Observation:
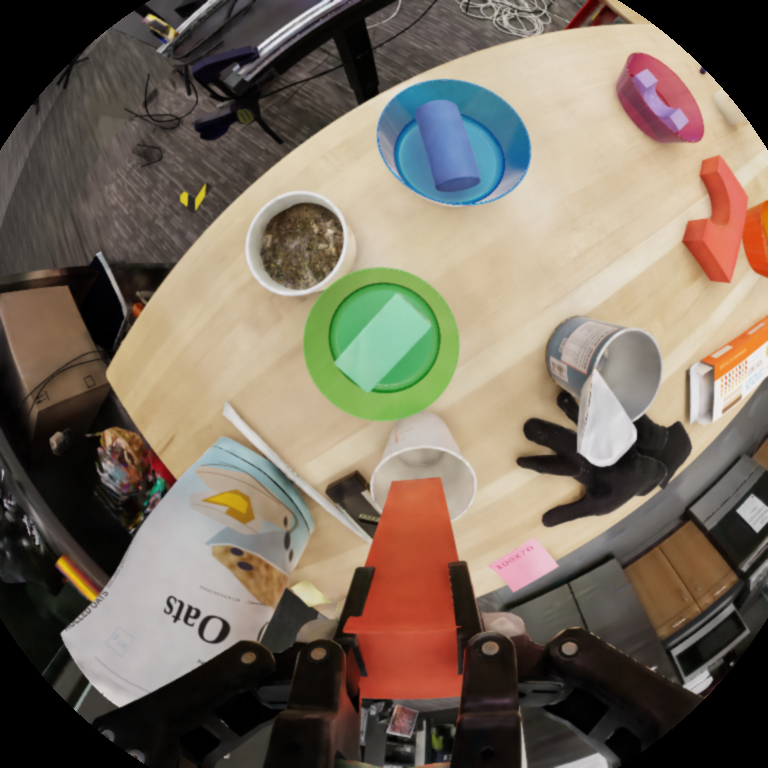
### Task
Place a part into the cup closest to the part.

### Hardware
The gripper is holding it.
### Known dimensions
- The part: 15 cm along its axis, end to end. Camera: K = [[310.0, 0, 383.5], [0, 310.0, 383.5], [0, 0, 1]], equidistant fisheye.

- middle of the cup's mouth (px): [423, 492]
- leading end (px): [418, 502]
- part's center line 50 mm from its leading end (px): [417, 533]
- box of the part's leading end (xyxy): [391, 476, 443, 526]
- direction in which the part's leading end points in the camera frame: [0.11, 0.01, 0.99]
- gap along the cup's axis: 5.8 mm
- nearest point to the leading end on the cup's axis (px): [423, 496]
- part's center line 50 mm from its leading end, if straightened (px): [418, 553]
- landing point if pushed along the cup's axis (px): [418, 497]

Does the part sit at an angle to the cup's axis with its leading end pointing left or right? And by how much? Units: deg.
right, 1°

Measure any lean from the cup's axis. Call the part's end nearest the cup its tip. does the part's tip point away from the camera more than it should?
yes

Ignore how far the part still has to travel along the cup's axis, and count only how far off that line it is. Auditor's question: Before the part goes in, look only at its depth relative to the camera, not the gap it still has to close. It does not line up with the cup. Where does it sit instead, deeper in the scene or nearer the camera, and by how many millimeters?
Deeper in the scene, 5.2 mm

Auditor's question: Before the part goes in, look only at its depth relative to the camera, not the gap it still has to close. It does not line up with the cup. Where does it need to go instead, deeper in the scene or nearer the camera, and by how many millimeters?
Nearer the camera, 5.2 mm

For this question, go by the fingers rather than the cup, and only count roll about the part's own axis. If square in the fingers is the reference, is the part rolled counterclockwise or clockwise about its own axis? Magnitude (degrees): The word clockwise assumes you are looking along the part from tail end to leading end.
clockwise, 1°
